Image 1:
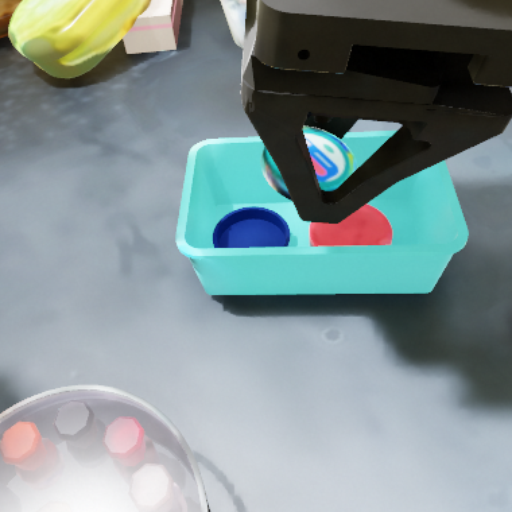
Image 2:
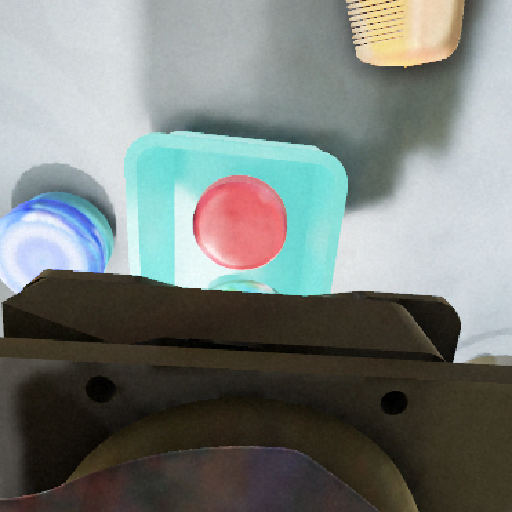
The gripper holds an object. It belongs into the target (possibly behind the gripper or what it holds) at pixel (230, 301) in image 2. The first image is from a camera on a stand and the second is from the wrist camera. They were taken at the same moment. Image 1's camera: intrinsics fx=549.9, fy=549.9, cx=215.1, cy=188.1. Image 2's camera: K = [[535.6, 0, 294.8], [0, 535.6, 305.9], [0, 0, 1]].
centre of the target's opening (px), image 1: (313, 188)
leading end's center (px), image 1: (307, 169)
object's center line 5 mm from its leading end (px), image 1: (311, 160)
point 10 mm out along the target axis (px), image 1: (313, 170)
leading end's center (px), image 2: (242, 334)
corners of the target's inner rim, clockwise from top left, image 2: (135, 143), (340, 166), (301, 418), (145, 405)
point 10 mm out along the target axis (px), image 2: (227, 316)
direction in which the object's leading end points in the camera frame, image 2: [-0.09, -0.27, 0.96]
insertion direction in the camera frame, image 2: [0.00, -0.51, 0.86]
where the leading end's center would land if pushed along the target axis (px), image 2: (246, 309)
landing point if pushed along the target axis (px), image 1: (307, 198)

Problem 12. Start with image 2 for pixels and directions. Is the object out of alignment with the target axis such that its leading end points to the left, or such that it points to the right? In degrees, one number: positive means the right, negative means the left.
-2

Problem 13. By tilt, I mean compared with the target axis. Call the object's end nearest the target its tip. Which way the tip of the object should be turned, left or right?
It should be turned to the right.

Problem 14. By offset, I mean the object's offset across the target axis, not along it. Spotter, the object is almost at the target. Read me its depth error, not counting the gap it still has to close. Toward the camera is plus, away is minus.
-2.0 mm

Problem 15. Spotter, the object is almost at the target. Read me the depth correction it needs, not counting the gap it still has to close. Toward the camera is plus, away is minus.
+2.0 mm

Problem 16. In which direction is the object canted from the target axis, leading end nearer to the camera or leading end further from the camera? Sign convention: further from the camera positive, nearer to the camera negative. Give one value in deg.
16

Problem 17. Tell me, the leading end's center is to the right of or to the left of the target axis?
right

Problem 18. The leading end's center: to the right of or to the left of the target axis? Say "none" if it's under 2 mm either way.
right

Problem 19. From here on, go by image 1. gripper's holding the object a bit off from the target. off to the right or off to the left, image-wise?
to the left

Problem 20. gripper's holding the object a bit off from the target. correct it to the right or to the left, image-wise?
to the right
